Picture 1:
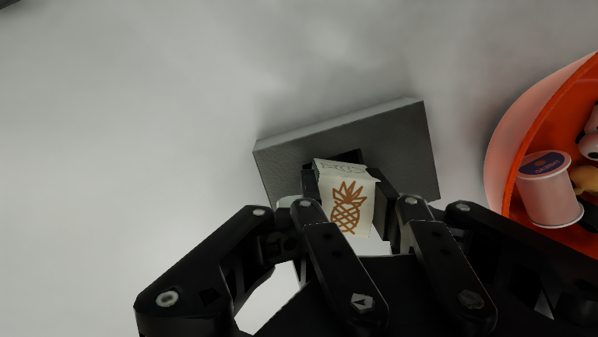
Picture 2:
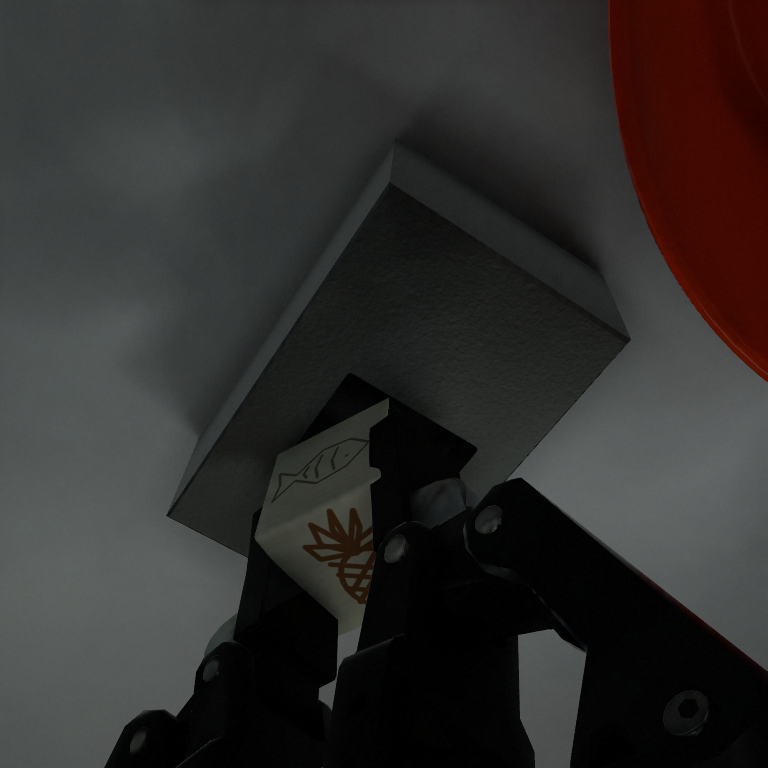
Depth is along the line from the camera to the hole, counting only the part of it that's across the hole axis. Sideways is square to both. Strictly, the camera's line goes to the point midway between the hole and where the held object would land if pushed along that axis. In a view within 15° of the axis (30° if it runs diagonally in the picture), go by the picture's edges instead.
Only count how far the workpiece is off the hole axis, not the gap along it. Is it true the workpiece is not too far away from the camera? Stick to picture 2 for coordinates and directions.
No

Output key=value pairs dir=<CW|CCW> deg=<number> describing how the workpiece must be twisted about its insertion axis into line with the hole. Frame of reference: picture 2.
dir=CCW deg=25

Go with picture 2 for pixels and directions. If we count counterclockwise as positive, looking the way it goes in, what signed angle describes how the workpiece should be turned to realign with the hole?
25°

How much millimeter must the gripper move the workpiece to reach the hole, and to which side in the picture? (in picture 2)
0.9 mm to the right

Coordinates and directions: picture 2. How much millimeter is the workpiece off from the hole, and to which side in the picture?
0.9 mm to the left

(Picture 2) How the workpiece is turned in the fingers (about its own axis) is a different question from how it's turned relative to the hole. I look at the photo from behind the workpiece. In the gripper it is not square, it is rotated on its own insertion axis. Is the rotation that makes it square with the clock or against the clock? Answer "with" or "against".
against
